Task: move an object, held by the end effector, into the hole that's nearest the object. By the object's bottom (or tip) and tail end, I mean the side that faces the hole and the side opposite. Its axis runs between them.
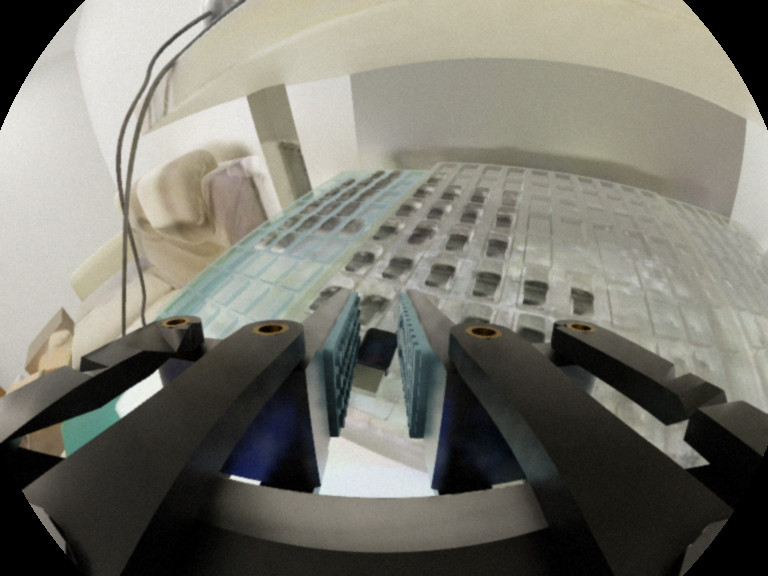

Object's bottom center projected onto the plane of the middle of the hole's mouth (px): (377,375)
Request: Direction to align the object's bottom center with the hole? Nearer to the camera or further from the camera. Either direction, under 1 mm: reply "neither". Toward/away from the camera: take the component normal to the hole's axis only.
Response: Nearer
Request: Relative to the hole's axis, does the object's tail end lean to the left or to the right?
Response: Right
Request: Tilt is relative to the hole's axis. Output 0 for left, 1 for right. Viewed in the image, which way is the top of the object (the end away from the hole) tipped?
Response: 1
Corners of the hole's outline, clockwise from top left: (381,342), (421,353), (385,420), (343,403)
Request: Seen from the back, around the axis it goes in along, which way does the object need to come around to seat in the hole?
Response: Clockwise
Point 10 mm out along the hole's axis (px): (379,364)
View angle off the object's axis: 33 degrees
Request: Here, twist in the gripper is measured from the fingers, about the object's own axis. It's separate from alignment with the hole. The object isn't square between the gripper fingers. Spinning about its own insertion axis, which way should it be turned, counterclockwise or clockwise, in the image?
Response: counterclockwise
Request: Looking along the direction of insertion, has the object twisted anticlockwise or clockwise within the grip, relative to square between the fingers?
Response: clockwise
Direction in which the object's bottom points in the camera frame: [-0.01, 0.75, 0.66]
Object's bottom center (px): (373,366)
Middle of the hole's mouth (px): (383,378)
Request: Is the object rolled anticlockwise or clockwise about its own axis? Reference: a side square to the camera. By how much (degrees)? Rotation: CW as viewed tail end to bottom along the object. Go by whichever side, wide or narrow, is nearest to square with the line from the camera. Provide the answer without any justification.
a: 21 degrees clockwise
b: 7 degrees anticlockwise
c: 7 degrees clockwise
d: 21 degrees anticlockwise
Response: a
